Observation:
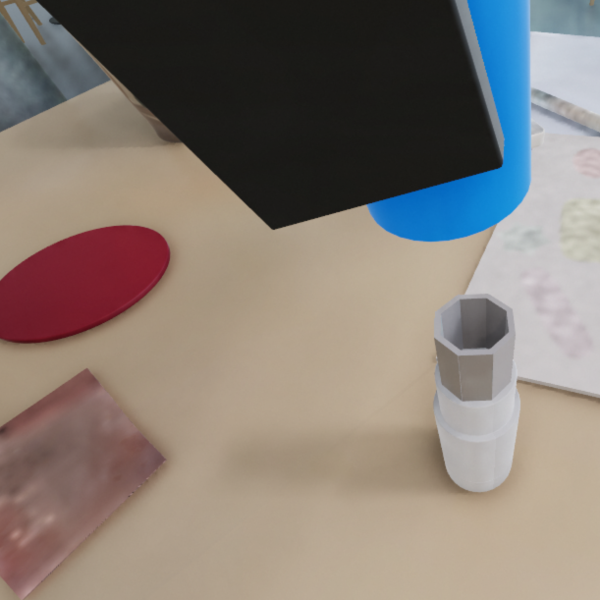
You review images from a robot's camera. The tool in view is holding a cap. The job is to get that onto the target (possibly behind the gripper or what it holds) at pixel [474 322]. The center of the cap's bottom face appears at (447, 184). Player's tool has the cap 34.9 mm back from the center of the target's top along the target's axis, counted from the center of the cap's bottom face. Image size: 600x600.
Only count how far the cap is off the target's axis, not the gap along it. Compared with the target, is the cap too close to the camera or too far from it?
Too close
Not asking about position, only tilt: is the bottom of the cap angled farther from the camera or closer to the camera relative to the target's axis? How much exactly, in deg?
4.1 degrees farther
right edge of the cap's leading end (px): (531, 171)
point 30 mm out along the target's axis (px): (470, 200)
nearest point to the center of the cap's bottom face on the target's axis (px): (469, 171)
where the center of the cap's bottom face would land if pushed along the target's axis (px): (459, 335)
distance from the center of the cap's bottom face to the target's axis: 4.7 mm
